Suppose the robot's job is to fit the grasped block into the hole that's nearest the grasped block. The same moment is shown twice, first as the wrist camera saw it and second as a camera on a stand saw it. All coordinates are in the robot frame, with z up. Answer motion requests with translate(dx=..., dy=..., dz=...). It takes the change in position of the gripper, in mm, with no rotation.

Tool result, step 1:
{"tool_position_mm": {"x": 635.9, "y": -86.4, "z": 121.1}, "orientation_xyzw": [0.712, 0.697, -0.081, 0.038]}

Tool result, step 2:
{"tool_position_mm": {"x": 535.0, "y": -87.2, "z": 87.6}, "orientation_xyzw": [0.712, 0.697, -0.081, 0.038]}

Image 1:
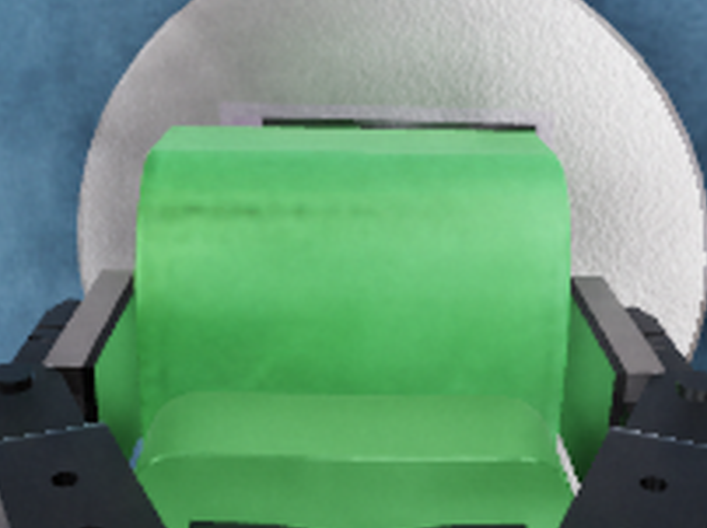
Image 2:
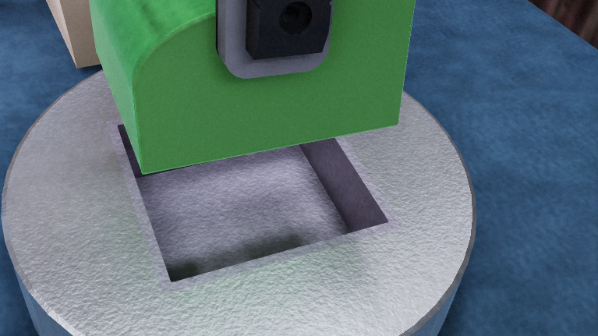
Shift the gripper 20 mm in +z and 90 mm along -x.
translate(dx=-90.0, dy=0.0, dz=20.0)
